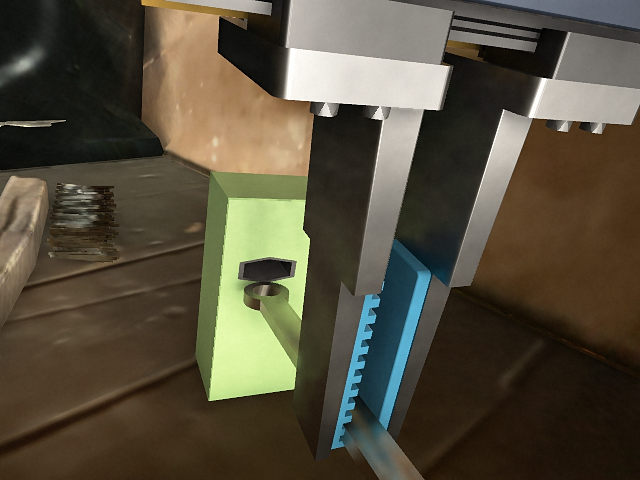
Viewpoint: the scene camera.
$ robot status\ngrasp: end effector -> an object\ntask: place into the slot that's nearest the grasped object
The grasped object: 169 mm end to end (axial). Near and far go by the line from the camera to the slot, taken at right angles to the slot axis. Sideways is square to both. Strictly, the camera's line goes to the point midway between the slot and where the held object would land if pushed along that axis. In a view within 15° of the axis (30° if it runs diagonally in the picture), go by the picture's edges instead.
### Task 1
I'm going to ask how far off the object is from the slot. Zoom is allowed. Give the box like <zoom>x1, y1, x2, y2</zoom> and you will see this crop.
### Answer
<zoom>160, 210, 330, 380</zoom>
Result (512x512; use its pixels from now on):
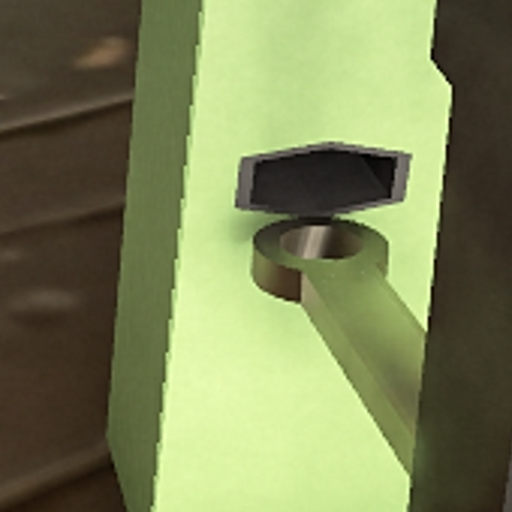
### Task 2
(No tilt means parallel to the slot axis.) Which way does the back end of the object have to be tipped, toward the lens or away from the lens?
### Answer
Away from the lens
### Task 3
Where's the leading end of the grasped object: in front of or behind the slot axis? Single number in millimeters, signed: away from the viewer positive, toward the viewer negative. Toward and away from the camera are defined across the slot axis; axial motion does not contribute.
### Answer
3
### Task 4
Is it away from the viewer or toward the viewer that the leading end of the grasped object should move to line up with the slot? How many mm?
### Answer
3 mm toward
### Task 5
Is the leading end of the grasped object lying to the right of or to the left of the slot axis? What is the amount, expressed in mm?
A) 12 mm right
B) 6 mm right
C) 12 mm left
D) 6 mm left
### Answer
D
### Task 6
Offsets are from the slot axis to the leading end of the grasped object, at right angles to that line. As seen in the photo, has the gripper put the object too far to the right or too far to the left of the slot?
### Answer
It has put it too far to the left.
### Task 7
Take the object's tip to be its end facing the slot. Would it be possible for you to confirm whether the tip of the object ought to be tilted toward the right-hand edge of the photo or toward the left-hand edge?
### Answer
It ought to be tilted toward the right-hand edge.
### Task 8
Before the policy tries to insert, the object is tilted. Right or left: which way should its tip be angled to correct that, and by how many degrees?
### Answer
Right, 3 degrees
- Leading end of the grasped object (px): (301, 232)
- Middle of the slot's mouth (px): (324, 180)
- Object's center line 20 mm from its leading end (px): (349, 300)
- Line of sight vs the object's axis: 29°
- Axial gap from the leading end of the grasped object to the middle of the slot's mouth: 3 mm
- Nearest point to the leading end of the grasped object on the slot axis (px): (330, 189)
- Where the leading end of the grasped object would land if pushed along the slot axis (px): (295, 222)
